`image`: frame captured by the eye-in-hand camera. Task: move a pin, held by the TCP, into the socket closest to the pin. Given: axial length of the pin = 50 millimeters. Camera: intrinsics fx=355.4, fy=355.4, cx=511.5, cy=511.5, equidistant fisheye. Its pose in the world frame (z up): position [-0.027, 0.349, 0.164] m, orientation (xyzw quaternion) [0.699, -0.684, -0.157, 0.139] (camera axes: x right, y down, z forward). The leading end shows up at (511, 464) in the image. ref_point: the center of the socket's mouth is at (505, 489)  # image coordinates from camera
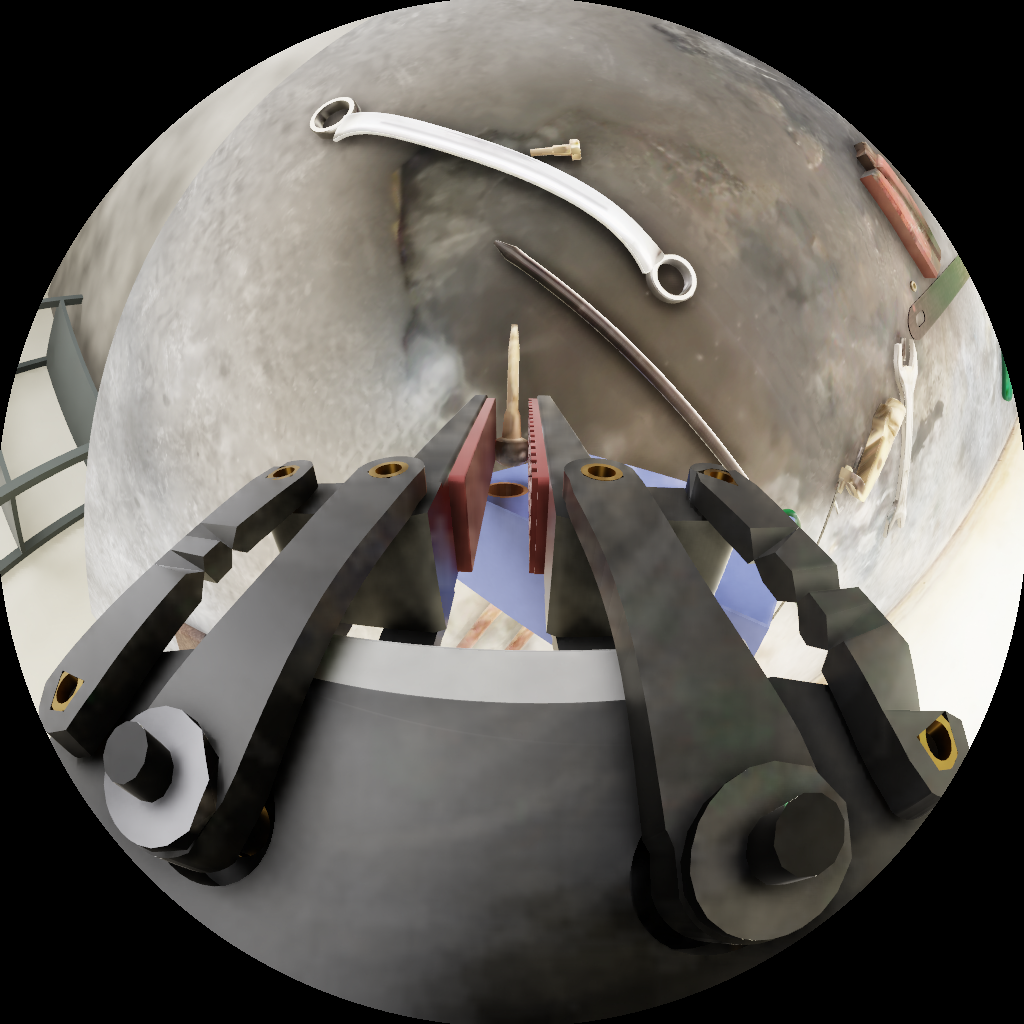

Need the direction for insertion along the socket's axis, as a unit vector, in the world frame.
[-1.00, 0.00, 0.00]

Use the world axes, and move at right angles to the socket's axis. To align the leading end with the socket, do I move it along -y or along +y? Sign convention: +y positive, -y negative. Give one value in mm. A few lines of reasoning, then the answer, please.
Move right ≈ -2.0 mm, along [0.00, -1.00, -0.04]
Move farther from the camera ≈ -2.7 mm, along [0.00, 0.04, -1.00]
y: -2.0 × -1.0 + -2.7 × 0.04 = 1.9 mm
So: +1.9

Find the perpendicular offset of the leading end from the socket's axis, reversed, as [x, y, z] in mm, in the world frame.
[0.0, 1.9, 2.8]

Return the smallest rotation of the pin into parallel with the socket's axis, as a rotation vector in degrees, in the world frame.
[0, -1, 1]

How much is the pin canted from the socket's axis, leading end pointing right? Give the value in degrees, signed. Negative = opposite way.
-1

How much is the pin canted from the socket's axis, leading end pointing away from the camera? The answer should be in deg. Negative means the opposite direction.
0

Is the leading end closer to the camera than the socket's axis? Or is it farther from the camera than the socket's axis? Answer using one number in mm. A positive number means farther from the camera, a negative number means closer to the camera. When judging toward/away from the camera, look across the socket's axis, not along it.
+2.7
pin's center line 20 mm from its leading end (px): (512, 409)
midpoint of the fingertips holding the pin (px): (511, 428)
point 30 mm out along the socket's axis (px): (505, 406)
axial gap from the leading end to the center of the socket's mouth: 8.6 mm
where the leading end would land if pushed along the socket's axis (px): (510, 487)
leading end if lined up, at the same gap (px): (505, 466)
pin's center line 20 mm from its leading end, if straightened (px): (511, 409)
